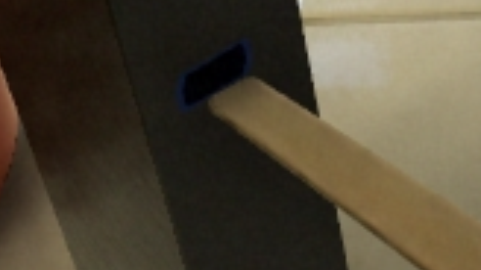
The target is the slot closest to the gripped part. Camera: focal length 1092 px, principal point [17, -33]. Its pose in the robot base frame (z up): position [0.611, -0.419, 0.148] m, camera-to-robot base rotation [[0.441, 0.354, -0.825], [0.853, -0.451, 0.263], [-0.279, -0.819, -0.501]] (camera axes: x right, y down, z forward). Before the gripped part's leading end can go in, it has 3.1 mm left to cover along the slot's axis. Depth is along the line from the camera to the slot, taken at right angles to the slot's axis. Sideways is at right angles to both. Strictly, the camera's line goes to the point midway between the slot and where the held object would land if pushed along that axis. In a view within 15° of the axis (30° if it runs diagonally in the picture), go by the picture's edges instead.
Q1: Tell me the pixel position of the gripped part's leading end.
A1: [230, 92]

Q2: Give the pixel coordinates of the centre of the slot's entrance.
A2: [214, 75]

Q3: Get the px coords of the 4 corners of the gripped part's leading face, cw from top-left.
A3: [204, 99], [252, 73], [257, 84], [208, 111]

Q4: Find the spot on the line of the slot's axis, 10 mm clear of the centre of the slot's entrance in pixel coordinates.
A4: [280, 123]

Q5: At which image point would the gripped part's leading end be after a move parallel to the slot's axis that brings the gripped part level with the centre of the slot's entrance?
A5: [211, 78]

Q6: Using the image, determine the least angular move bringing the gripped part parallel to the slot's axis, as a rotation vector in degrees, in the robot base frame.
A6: [0, 11, 7]

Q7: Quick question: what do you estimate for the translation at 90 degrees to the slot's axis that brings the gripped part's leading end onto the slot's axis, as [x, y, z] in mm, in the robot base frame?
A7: [0.0, 0.4, 0.1]

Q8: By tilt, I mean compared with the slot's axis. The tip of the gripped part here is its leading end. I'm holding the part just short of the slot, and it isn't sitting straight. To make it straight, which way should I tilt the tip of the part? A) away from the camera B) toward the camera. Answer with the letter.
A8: B

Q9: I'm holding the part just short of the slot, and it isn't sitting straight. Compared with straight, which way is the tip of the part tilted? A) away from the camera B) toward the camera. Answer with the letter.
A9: A

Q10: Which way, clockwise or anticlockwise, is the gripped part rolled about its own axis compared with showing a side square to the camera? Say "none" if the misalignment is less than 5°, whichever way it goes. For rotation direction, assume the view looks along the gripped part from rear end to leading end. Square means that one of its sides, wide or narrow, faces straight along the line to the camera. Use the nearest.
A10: clockwise
